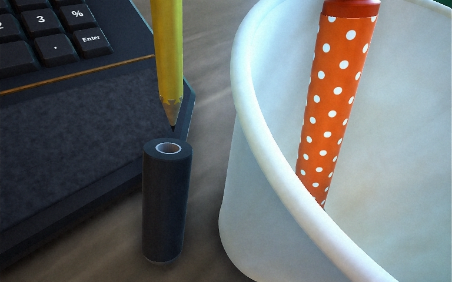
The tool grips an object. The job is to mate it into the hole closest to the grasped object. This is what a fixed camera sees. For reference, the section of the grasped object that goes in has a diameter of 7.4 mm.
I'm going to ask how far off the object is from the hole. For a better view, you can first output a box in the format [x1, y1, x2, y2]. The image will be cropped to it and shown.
[110, 60, 230, 180]
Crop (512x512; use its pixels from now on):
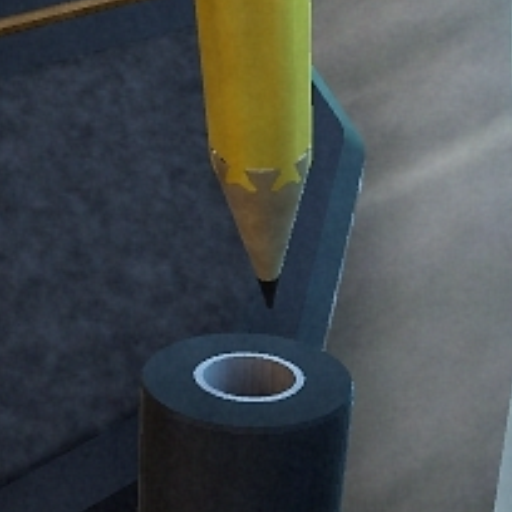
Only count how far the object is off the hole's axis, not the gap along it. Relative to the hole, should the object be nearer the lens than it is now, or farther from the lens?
Farther
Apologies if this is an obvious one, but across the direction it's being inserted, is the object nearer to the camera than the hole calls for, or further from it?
nearer
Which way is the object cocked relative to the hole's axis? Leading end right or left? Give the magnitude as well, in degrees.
right, 5.1°
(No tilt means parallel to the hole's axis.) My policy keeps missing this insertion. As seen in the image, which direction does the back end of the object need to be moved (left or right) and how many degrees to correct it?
Right, 5.1 degrees
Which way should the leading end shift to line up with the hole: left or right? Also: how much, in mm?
left, 1.3 mm
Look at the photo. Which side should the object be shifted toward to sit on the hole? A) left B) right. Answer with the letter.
A
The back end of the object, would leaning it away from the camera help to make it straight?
Yes
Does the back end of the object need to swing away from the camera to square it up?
Yes
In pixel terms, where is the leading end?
(269, 306)
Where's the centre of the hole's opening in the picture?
(250, 376)
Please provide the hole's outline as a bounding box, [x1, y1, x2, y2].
[202, 356, 296, 397]
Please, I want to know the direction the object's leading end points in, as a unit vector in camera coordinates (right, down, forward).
[-0.11, 0.68, 0.73]
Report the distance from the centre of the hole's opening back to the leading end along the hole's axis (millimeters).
7.9 mm
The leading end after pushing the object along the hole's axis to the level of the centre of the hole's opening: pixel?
(264, 388)
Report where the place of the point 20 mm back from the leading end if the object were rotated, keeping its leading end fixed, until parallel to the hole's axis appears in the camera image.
(286, 72)
